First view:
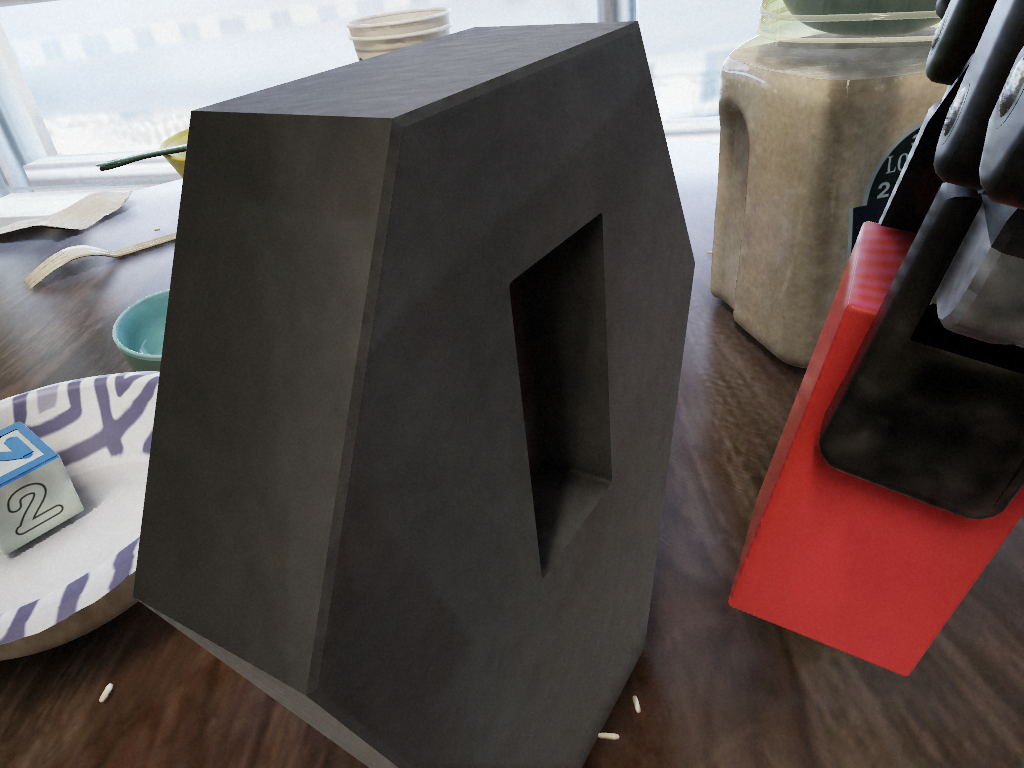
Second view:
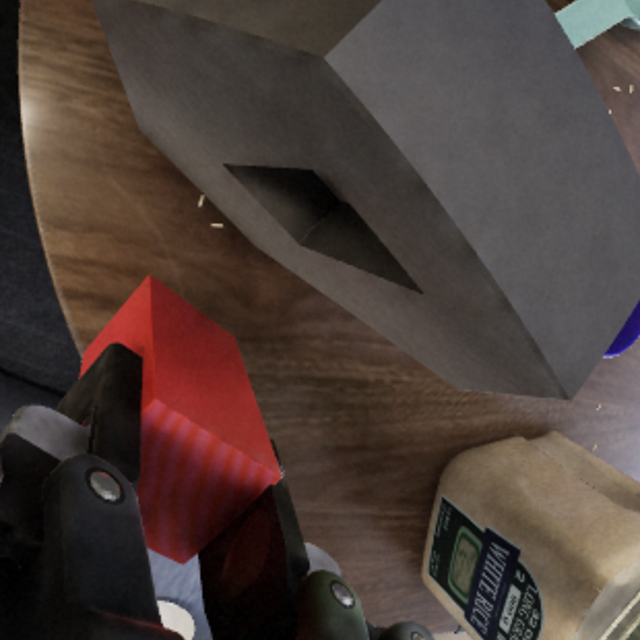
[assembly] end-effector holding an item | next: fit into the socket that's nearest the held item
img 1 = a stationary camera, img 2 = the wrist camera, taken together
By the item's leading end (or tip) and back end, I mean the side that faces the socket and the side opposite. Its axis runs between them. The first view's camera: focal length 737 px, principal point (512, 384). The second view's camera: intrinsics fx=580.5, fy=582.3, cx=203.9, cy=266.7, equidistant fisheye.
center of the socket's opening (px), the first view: (570, 403)
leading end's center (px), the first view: (790, 424)
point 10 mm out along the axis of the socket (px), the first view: (621, 415)
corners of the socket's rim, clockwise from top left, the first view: (508, 283), (602, 210), (612, 482), (542, 580)
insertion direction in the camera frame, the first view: [-0.85, -0.20, 0.48]
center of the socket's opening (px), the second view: (307, 217)
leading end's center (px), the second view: (205, 359)
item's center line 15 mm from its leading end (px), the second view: (162, 406)
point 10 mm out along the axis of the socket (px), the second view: (276, 250)
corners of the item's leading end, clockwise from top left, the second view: (149, 272), (235, 336), (284, 478), (155, 397)
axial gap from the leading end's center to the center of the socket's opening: 0.0377 m
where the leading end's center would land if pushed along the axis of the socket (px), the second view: (324, 231)
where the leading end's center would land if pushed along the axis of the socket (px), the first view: (579, 377)

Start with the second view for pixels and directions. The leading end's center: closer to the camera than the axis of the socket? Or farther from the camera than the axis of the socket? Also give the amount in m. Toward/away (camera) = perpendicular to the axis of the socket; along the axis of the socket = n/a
0.0016 m closer

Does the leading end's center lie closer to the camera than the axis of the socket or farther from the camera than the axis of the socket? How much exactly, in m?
0.0016 m closer

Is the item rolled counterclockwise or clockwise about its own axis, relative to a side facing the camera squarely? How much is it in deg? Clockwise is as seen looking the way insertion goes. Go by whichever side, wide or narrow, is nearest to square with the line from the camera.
23° clockwise

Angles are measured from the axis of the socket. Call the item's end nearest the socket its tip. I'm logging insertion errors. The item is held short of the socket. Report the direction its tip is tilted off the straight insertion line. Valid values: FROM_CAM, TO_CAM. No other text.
TO_CAM
